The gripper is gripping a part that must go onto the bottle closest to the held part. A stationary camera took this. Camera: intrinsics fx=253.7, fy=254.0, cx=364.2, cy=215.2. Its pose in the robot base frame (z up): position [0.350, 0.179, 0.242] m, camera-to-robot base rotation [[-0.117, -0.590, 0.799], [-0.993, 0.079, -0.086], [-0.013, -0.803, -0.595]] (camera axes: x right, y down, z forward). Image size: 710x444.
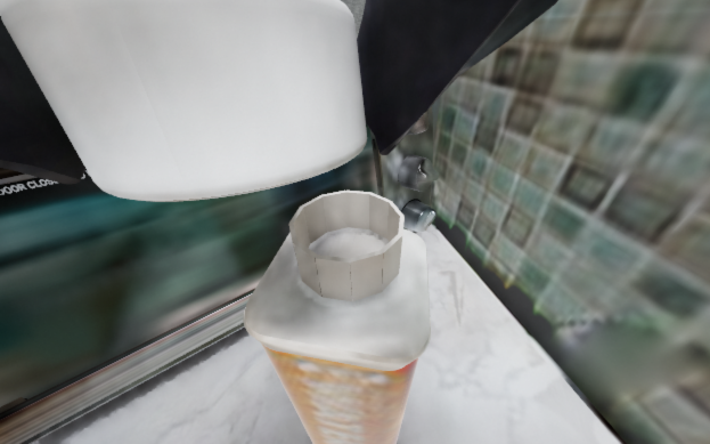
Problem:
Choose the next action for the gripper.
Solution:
Swing the part's top 9° toward the viewer, pivoting on its leading end. Move the part 19.0 mm to the right and 16.5 mm away from the viewer. Then slide it straight on.
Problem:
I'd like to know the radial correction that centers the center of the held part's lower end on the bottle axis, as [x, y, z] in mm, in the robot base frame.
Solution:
[18.7, -16.8, 0.0]
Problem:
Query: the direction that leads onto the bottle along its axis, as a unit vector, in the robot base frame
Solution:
[0.00, 0.00, -1.00]
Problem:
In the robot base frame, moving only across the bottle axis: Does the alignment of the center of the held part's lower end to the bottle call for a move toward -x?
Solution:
no
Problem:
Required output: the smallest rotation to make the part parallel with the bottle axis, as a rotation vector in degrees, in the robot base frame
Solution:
[2, -9, 0]
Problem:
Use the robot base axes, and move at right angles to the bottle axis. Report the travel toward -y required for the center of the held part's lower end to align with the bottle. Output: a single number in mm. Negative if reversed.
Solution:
16.8
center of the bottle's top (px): (347, 220)
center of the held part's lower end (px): (254, 155)
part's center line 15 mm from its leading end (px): (227, 60)
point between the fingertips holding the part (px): (248, 118)
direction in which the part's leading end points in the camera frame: [0.07, 0.88, 0.47]
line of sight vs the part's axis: 78°
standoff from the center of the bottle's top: 30.8 mm
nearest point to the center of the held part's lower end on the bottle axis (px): (341, 121)
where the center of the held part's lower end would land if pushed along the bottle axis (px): (286, 269)
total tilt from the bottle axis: 9°
